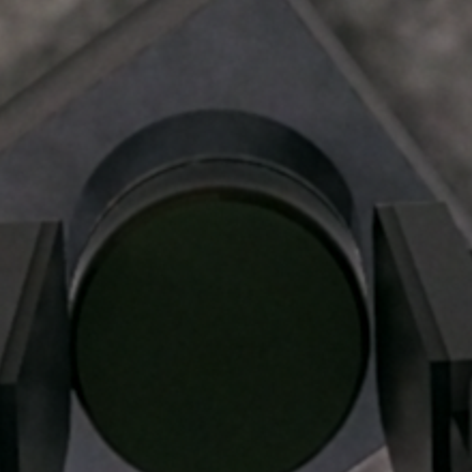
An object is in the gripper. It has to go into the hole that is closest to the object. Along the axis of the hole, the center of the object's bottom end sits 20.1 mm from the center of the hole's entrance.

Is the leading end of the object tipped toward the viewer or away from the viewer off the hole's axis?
away
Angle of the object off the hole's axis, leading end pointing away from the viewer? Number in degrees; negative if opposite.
11
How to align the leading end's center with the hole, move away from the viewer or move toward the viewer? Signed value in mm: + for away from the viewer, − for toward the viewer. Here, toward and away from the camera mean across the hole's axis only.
3.2
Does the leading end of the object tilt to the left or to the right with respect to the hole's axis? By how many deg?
1° right
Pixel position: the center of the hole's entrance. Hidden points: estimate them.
(215, 250)
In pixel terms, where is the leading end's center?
(219, 298)
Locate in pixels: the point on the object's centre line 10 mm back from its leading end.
(219, 322)
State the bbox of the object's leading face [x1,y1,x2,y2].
[74, 152, 363, 445]
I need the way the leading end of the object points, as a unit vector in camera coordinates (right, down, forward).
[-0.05, 0.04, 1.00]
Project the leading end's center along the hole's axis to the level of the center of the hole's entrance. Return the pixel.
(215, 225)
